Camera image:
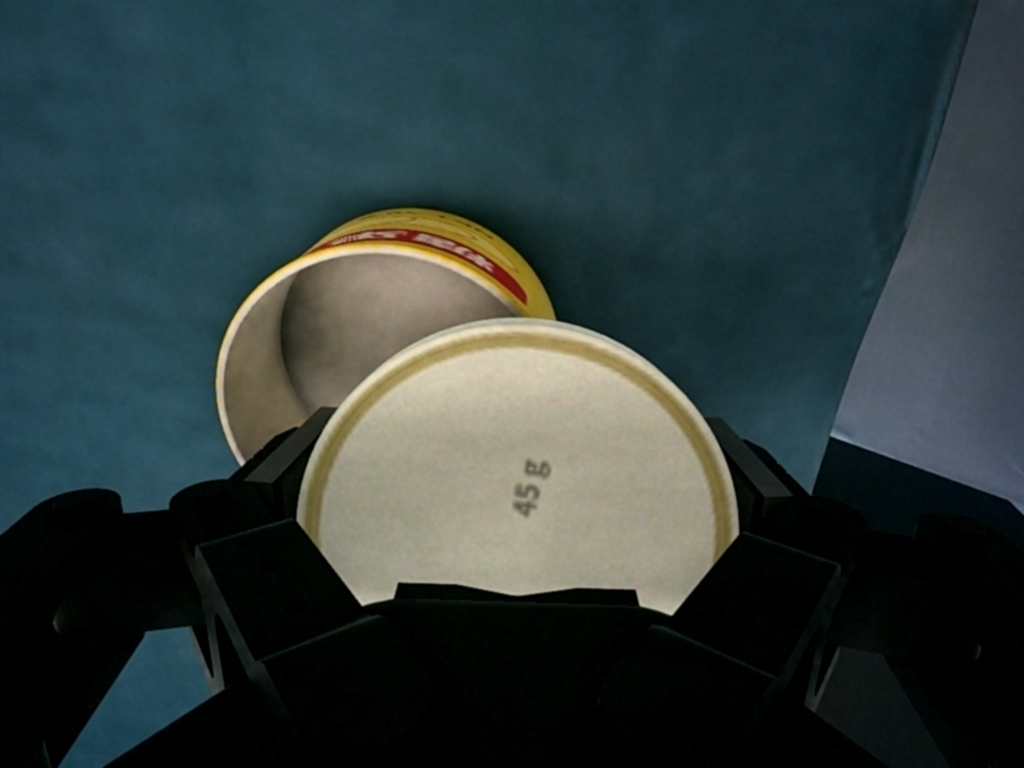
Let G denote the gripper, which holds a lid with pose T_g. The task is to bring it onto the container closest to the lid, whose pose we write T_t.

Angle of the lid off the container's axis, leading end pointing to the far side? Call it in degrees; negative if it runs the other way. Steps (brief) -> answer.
If it were straight, the lid would be seen about 37° from end-on
It's seen about 23° from end-on
Its rear end leans 37 - 23 = 14° to the near side, so its leading end points to the far side
Answer: 14
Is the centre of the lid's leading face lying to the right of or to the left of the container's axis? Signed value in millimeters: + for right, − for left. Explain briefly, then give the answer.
Leading end at (516, 523), container at (389, 417)
Gap along the axis ≈ 20.8 mm
Pushed straight on, it lands at (521, 463)
Its miss has a component of 138.1 px right
Scale that way ≈ 4.84 px/mm
Offset = 138.1 / 4.84 = 28.5 mm
Answer: 28.5
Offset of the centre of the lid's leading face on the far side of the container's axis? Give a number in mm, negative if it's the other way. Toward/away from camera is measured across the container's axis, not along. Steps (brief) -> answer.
Leading end at (516, 523), container at (389, 417)
Gap along the axis ≈ 20.8 mm
Pushed straight on, it lands at (521, 463)
Its miss has a component of 14.5 px to the far side
Scale that way ≈ 4.16 px/mm
Offset = 14.5 / 4.16 = 3.5 mm
Answer: 3.5
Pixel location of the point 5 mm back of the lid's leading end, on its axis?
(516, 535)
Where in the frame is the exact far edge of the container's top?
(364, 553)
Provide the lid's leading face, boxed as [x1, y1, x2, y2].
[311, 318, 724, 706]
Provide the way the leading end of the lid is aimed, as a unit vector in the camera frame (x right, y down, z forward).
[0.01, -0.20, 0.98]
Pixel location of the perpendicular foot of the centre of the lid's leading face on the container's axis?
(365, 473)
